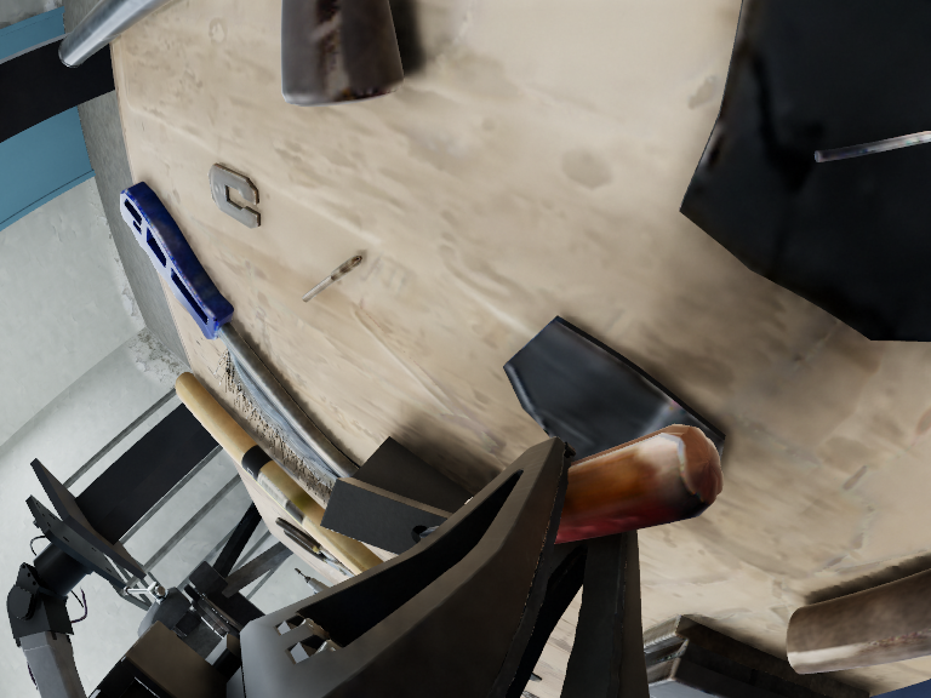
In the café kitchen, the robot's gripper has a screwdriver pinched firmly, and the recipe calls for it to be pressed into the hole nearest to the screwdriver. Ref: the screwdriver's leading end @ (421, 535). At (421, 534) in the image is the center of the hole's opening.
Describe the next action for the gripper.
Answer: Tilt the screwdriver's rear end 24° left and 11° toward the bottom of the picture, pivoting on its leading end. Then slide it straight in.
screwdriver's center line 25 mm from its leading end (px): (454, 529)
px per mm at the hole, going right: 2.7
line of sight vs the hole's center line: 8°
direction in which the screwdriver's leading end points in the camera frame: [-0.50, 0.41, 0.76]
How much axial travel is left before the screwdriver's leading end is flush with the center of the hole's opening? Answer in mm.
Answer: Hard to tell from nearly end-on: probably 0 to 9 mm. A side view would help.
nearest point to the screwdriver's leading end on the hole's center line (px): (421, 535)
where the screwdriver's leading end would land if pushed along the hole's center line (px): (421, 534)
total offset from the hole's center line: 0.1 mm
